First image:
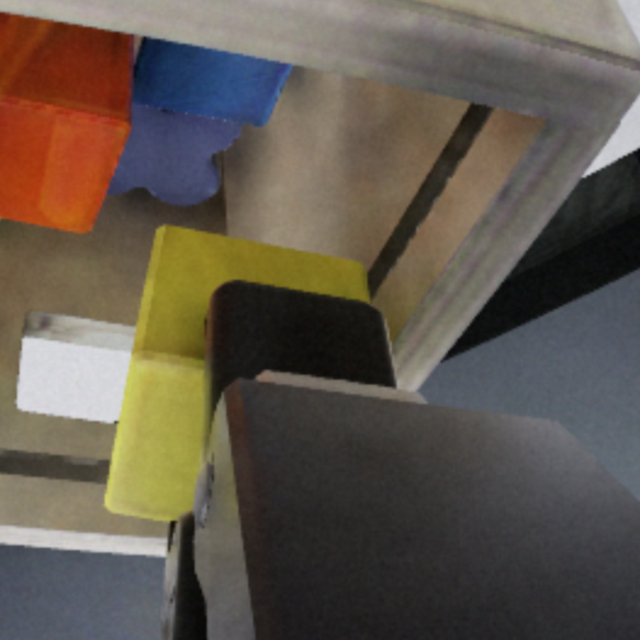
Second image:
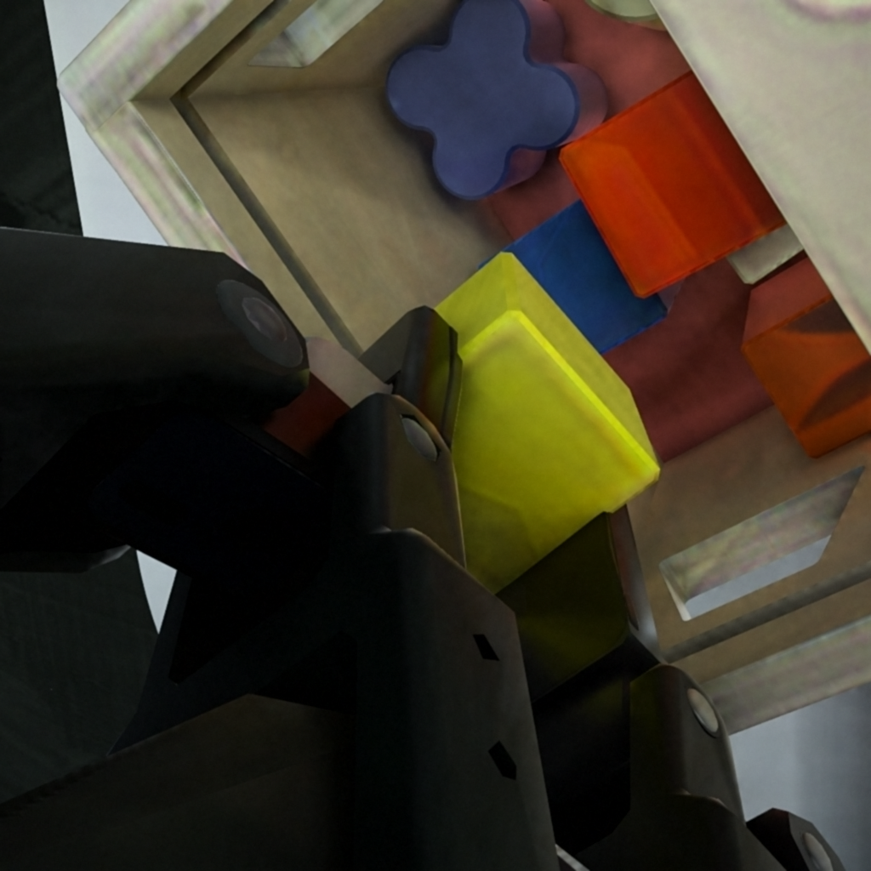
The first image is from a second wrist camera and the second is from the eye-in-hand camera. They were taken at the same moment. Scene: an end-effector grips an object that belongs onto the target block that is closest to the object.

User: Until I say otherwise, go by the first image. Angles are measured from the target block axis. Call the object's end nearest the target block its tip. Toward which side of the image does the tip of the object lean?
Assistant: Right

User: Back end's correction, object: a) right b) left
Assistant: a

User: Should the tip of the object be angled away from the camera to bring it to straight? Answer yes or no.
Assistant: no

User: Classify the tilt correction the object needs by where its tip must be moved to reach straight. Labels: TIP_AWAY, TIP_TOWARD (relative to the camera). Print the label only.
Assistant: TIP_TOWARD

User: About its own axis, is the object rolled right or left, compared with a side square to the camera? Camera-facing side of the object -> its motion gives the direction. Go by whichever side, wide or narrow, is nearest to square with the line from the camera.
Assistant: right

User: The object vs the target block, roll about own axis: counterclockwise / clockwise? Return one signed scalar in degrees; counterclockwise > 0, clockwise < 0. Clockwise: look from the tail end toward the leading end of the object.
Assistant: 5

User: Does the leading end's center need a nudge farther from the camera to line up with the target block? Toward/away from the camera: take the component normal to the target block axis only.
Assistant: yes

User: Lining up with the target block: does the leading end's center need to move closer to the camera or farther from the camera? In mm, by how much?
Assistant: 1.3 mm farther
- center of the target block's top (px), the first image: (215, 63)
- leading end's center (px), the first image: (241, 322)
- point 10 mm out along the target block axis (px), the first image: (217, 99)
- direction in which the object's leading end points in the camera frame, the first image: [0.00, -0.58, 0.81]
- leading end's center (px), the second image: (494, 383)
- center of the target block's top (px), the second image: (569, 291)
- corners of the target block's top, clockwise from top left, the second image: (472, 268), (592, 189), (670, 315), (548, 386)
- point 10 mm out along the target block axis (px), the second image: (559, 302)
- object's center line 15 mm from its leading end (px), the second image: (497, 424)
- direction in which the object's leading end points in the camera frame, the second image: [0.03, -0.43, 0.90]
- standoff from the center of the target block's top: 59.7 mm
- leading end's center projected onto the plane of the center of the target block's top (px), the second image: (570, 301)
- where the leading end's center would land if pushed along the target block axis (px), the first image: (223, 57)

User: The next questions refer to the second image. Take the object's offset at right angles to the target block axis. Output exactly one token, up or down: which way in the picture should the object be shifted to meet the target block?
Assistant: up

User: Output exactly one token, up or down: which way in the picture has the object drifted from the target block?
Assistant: down
